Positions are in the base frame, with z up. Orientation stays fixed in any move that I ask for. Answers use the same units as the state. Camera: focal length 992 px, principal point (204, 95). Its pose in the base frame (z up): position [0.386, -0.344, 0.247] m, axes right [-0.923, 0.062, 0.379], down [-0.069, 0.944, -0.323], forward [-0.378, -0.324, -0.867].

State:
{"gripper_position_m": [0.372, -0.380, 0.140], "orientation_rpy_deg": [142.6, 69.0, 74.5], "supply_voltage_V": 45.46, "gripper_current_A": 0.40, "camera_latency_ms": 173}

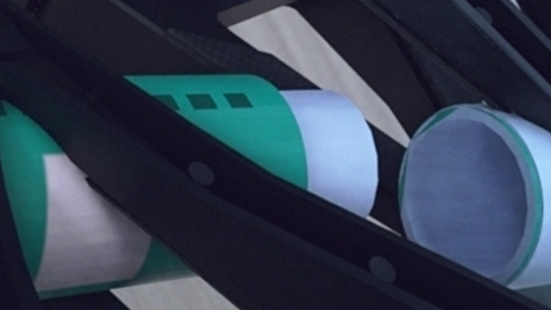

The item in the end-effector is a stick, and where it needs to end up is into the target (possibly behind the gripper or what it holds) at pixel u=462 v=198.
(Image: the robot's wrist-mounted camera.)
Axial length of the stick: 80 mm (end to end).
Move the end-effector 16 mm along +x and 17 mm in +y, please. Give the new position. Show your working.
Now at [0.372, -0.380, 0.140]
Move by [0.016, 0.017, 0.000]
x: 0.372 + 0.016 = 0.388
y: -0.380 + 0.017 = -0.363
z: 0.140 + 0.000 = 0.140
So: [0.388, -0.363, 0.140]

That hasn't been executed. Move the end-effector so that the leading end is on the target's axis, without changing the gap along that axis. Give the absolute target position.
[0.370, -0.373, 0.148]
